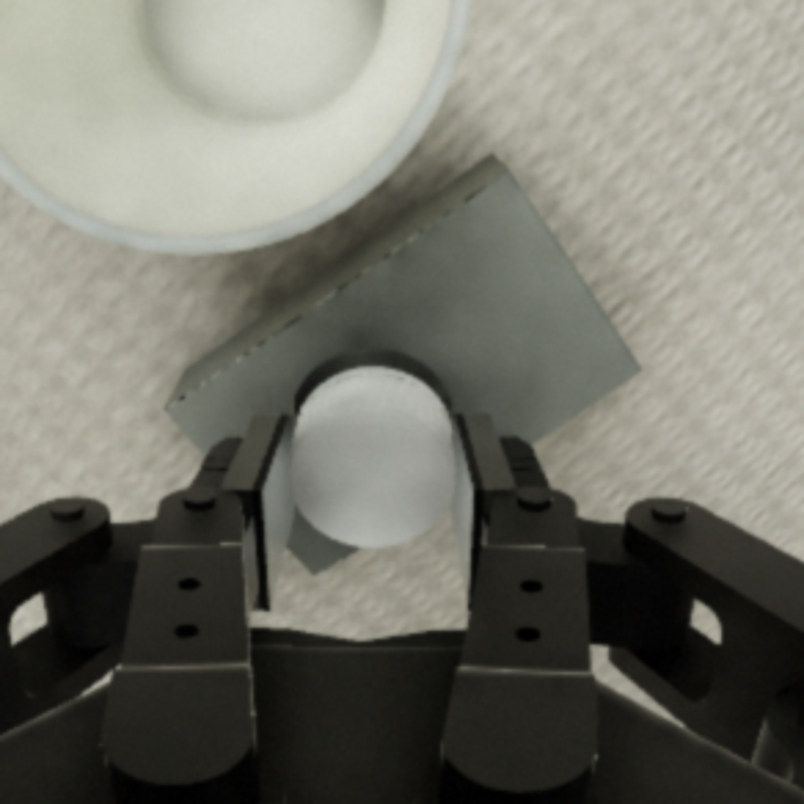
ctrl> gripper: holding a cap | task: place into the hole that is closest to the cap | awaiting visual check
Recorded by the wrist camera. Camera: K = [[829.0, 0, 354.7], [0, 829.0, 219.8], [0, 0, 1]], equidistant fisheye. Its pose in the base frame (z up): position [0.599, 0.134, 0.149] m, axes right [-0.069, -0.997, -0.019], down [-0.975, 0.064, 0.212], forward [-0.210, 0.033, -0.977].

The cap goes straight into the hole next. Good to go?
Yes. It's lined up and straight, so push it straight in.
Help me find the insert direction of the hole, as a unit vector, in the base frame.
[0.00, 0.00, -1.00]
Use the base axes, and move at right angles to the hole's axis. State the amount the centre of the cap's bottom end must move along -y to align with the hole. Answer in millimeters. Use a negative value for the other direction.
-0.3
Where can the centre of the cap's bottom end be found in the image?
(373, 439)
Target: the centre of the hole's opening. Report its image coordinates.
(372, 424)
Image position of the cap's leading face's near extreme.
(373, 366)
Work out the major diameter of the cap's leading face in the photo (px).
157 px
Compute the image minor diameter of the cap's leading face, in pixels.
139 px
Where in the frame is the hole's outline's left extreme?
(289, 424)
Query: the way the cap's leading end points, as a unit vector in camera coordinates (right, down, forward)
[0.04, -0.19, 0.98]
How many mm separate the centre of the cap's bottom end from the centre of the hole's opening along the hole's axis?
7.0 mm
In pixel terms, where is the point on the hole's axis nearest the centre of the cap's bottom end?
(372, 439)
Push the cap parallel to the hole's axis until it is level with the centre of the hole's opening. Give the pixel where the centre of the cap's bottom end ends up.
(373, 423)
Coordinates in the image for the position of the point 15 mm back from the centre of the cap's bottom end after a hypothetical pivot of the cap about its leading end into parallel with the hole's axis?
(373, 475)
